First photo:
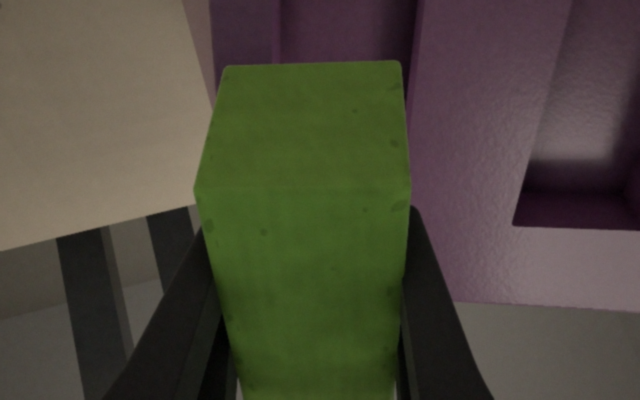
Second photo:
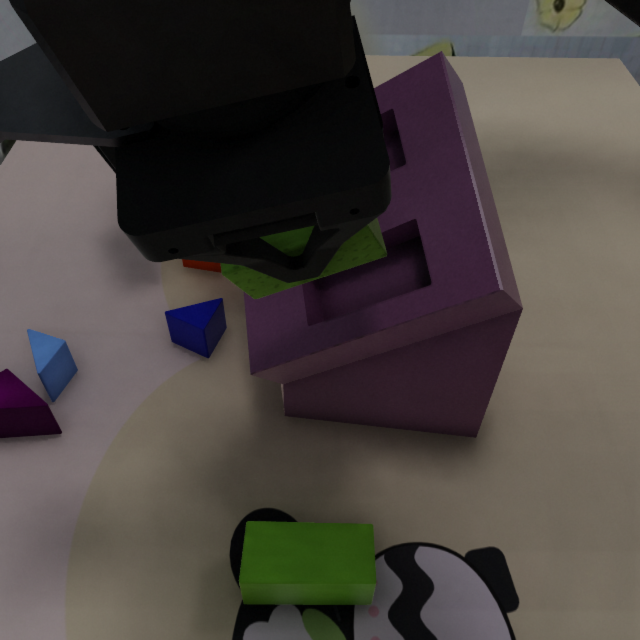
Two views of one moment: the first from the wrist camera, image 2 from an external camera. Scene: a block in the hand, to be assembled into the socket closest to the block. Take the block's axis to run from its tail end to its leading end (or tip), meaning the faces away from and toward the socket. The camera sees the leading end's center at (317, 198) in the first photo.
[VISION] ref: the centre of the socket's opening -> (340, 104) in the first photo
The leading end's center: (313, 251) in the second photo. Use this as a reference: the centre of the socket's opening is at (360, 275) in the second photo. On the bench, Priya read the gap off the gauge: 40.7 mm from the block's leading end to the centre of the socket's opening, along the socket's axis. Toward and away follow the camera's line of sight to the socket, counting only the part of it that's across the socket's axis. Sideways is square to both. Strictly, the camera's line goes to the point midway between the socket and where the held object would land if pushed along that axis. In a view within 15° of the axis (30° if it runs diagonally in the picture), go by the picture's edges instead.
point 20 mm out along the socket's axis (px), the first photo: (337, 145)
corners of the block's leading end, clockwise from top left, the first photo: (216, 60), (401, 57), (388, 295), (260, 294)
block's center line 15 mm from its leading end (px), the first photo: (313, 261)
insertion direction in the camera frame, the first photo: [0.06, -0.57, 0.82]
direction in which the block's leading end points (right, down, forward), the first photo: [0.04, -0.72, 0.70]
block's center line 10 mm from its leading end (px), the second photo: (303, 241)
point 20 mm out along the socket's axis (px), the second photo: (338, 261)
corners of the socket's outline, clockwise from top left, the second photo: (299, 267), (417, 217), (431, 284), (307, 329)
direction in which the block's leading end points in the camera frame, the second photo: [0.38, 0.33, 0.86]
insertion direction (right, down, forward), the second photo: [0.55, 0.25, 0.80]
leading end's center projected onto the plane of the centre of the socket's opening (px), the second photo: (361, 280)
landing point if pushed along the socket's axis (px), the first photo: (328, 102)
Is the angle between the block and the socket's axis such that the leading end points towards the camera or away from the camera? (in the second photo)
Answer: away
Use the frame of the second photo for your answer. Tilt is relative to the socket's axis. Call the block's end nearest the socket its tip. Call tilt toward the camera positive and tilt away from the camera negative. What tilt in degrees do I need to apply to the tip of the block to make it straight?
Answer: +6.5°
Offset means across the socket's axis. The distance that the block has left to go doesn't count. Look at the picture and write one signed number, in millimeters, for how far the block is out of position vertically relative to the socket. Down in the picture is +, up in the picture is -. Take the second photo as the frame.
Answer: +2.2 mm
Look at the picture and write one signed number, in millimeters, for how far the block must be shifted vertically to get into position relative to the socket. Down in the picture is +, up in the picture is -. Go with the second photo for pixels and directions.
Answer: -2.2 mm
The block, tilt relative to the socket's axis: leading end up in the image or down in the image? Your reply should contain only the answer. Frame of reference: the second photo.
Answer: down
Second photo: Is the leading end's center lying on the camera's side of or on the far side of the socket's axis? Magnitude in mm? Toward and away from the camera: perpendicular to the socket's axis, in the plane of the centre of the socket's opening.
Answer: 1.9 mm to the camera's side
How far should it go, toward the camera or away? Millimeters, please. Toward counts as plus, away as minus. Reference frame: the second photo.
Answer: -1.9 mm
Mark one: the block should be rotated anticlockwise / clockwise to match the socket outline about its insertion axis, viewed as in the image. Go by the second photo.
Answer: clockwise
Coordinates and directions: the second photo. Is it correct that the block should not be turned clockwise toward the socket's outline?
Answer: No
